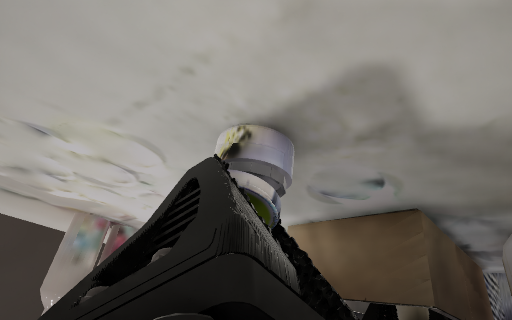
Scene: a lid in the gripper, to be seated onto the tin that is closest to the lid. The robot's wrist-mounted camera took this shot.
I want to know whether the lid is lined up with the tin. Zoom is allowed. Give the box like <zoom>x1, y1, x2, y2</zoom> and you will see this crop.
<zoom>130, 70, 320, 260</zoom>
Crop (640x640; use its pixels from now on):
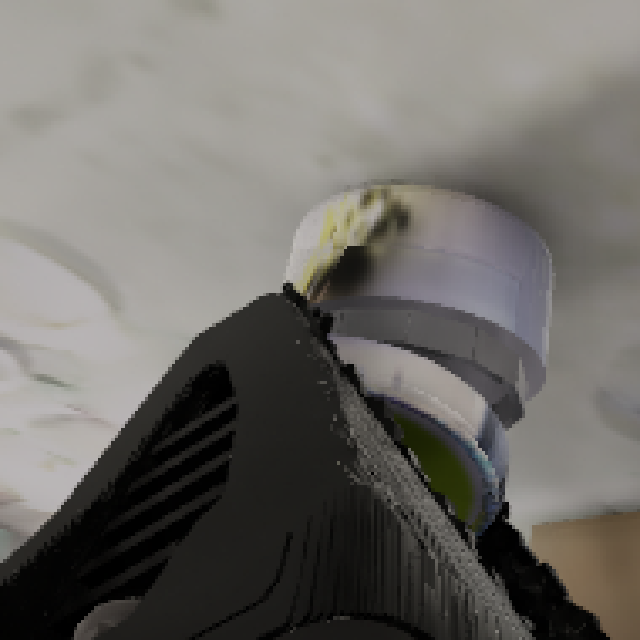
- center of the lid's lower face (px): (353, 440)
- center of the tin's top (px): (402, 398)
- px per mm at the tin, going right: 6.9
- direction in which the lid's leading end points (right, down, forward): [0.15, -0.67, 0.72]
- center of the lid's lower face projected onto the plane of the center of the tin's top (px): (364, 379)
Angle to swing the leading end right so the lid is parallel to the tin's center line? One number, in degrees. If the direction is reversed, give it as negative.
-3
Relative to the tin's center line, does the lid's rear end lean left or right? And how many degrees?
left, 3°
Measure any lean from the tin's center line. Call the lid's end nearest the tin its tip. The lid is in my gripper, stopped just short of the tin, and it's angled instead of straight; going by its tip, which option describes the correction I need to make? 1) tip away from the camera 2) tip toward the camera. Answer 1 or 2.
2
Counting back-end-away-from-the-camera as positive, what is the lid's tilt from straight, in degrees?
-17 degrees
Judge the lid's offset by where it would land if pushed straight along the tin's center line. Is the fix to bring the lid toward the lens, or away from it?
Away from the lens, 4.3 mm.
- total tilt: 18°
